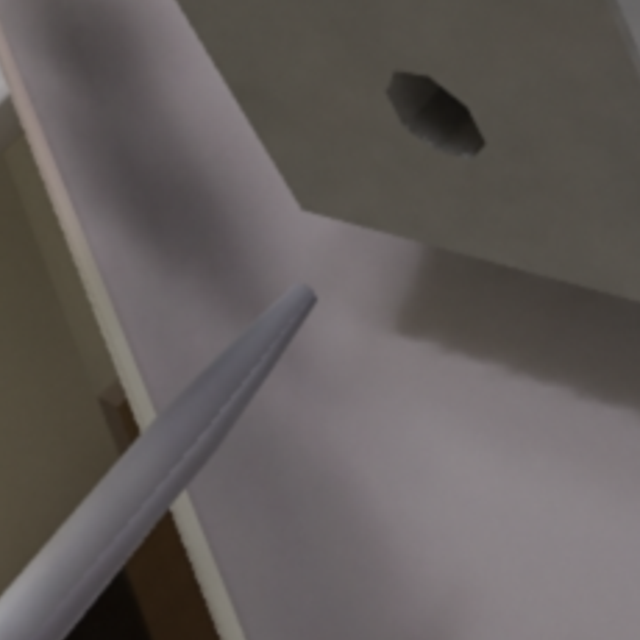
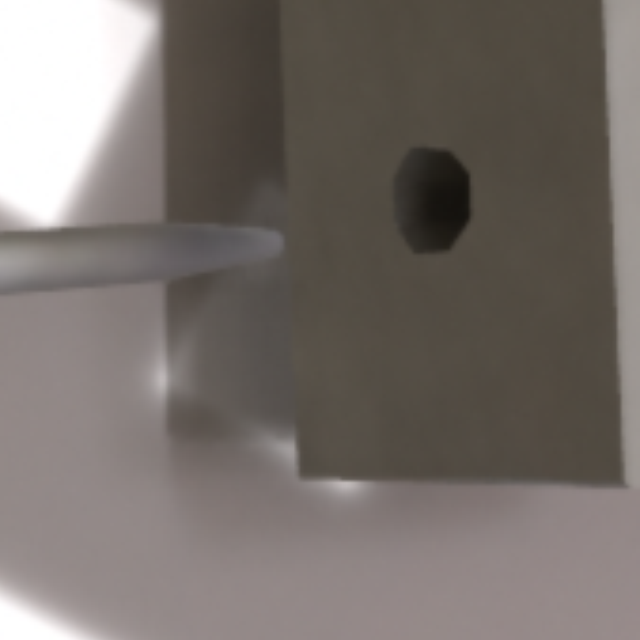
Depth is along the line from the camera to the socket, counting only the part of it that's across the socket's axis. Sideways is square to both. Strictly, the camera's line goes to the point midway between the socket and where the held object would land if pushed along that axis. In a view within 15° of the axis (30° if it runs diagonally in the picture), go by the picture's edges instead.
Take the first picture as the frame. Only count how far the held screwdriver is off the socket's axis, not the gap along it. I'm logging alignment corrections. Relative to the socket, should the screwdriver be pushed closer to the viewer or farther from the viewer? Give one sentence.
It should be pushed farther from the viewer.
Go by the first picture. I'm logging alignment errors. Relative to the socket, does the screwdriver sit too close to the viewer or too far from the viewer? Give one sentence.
It sits too close to the viewer.
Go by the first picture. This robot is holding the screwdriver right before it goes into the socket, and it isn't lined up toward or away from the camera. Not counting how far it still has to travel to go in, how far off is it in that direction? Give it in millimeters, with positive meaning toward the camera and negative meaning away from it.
+5 mm
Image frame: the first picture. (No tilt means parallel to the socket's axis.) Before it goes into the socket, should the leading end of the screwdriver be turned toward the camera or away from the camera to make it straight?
toward
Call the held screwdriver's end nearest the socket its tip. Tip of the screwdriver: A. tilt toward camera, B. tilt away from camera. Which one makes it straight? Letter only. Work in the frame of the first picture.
A
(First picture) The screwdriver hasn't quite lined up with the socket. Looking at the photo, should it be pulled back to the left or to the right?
It should be pulled back to the left.
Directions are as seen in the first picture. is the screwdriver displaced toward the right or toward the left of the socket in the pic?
toward the right
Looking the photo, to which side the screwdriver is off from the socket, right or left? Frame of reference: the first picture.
Right
